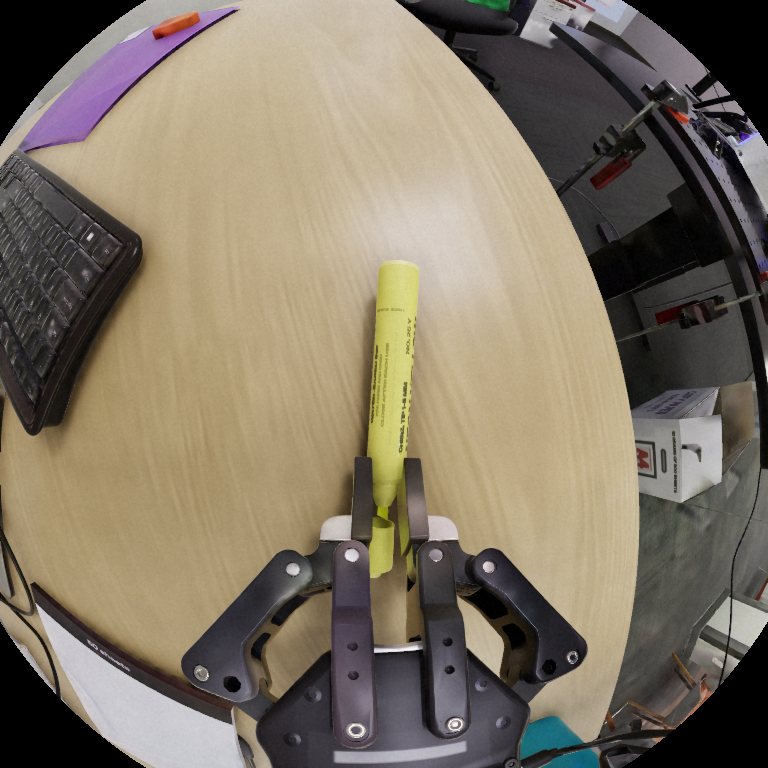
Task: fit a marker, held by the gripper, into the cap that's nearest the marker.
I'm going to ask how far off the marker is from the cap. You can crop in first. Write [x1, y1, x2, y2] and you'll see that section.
[310, 450, 410, 550]
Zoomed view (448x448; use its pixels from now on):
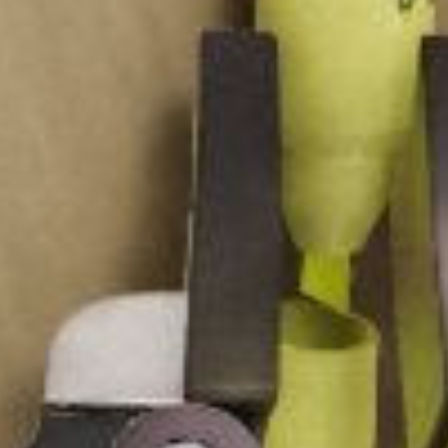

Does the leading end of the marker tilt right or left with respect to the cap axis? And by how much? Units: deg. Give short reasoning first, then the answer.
Leading end at (332, 310)
30 mm back along its center line: (353, 29)
If it were straight, that would be at (371, 25)
The difference has a component of 17.0 px left
At about 10.33 px/mm, that's 17.0 / 10.33 = 1.6 mm
Its rear end leans asin(1.6 / 30) = 3° that way, so its leading end points right
So: 3° right

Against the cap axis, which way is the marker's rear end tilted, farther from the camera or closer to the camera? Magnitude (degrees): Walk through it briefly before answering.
If it were straight, the marker would be seen about 70° from end-on
It's seen about 64° from end-on
Its rear end leans 70 - 64 = 6° closer to the camera, so its leading end points farther from the camera
So: 6° closer

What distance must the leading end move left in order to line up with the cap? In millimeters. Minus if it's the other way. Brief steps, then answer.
Leading end at (332, 310), cap at (306, 326)
Gap along the axis ≈ 2.2 mm
Pushed straight in, it lands at (329, 329)
Its miss has a component of 23.5 px right
Scale that way ≈ 9.88 px/mm
Offset = 23.5 / 9.88 = 2.4 mm
So: 2.4

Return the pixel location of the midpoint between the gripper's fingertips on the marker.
(334, 95)

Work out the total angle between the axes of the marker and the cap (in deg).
7
